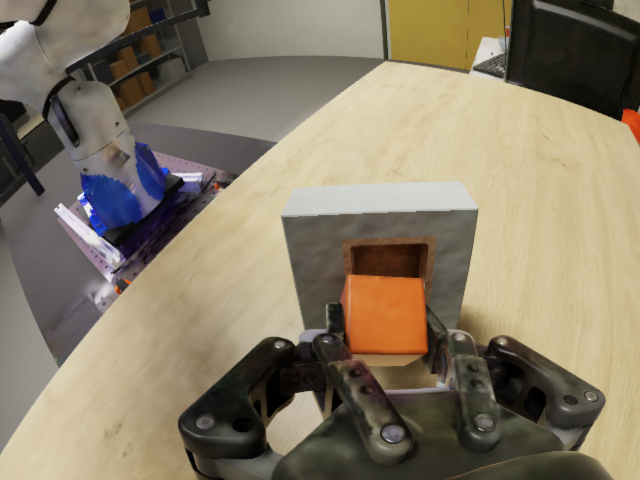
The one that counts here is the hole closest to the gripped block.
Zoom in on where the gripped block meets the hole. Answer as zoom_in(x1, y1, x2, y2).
zoom_in(270, 190, 470, 390)
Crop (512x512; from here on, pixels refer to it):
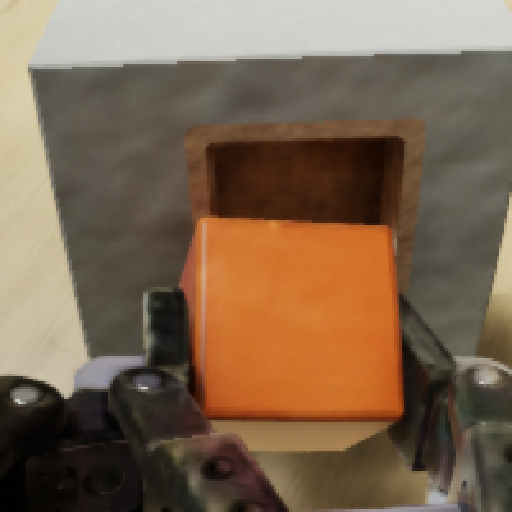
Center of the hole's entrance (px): (305, 220)
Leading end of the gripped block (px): (278, 255)
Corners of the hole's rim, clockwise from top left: (204, 142), (406, 135), (391, 287), (215, 292)
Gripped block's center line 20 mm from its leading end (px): (279, 345)
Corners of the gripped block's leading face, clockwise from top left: (198, 211), (394, 222), (340, 288), (178, 280)
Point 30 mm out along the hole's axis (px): (313, 315)
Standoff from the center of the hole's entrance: 11.2 mm
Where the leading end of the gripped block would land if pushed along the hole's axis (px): (276, 222)
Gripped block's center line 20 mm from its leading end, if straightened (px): (280, 321)

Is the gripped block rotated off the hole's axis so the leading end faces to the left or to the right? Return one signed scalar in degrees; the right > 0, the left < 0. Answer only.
2

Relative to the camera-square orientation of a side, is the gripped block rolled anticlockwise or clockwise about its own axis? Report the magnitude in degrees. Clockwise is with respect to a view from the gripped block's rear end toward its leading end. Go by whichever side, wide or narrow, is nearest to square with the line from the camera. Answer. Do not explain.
12° clockwise

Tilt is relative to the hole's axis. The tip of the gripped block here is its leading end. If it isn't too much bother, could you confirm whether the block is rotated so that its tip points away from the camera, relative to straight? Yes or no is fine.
No

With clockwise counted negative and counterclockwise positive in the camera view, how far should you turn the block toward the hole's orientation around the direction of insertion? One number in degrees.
+11°
